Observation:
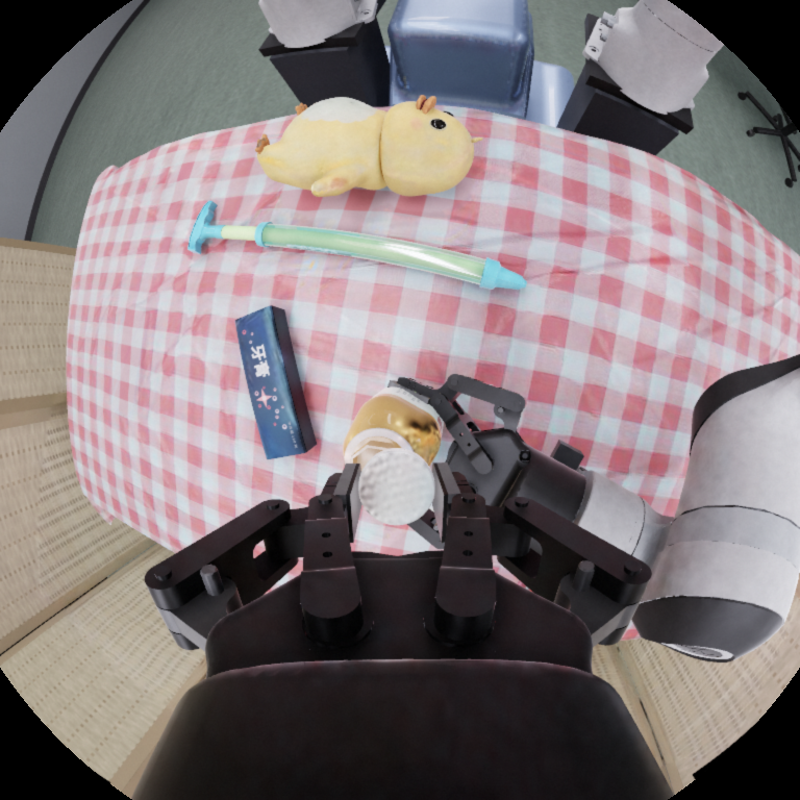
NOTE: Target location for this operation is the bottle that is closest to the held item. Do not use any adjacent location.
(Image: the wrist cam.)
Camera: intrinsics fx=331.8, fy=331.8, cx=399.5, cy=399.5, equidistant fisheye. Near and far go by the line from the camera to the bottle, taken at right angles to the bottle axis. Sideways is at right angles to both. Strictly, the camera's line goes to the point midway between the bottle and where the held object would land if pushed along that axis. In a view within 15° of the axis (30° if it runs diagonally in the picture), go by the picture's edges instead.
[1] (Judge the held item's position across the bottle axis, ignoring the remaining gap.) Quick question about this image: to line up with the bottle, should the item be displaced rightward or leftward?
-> It should be displaced leftward.
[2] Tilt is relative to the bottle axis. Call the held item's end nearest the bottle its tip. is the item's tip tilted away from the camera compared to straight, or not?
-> yes
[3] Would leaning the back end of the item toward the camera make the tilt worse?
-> Yes
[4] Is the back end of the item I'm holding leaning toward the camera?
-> Yes.
